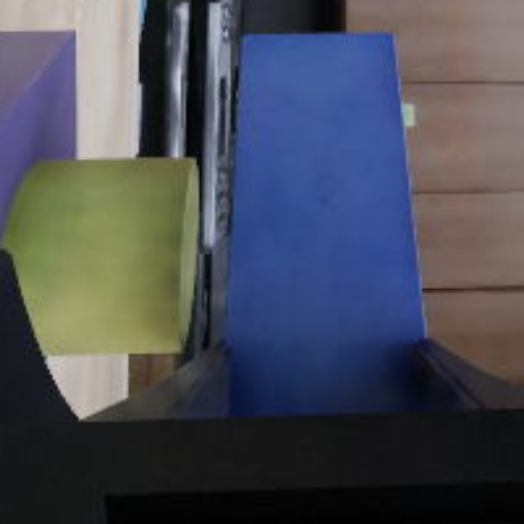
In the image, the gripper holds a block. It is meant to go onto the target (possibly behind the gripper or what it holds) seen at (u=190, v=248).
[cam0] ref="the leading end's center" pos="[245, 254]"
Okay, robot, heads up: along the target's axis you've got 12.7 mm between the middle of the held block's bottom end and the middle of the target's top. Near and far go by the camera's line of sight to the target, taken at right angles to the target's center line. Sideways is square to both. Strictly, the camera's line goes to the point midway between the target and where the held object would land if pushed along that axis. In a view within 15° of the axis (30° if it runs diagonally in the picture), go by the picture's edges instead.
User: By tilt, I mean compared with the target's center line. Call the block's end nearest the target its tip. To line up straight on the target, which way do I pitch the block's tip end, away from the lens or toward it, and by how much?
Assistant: Toward the lens, 3.0°
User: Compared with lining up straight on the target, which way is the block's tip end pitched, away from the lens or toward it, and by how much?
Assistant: Away from the lens, 3.0°
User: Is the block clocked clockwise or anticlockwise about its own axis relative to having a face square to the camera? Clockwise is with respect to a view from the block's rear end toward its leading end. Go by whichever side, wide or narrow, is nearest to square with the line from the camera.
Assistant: clockwise
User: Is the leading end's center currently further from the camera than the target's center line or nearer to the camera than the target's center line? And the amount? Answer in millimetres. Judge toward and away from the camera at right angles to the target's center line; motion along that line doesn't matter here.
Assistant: Can't tell exactly from this view: probably between 15.0 mm nearer and 11.0 mm further. I'd look again from closer, or from another side.
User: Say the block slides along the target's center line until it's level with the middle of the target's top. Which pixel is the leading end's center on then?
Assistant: [191, 255]
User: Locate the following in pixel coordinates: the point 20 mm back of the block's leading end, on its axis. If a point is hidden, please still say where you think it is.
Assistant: [329, 251]
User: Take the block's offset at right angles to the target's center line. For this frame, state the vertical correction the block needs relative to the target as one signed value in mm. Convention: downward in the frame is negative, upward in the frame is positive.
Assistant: +1.5 mm
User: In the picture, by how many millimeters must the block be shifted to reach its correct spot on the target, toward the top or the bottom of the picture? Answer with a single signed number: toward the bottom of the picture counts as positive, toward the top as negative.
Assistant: -1.5 mm
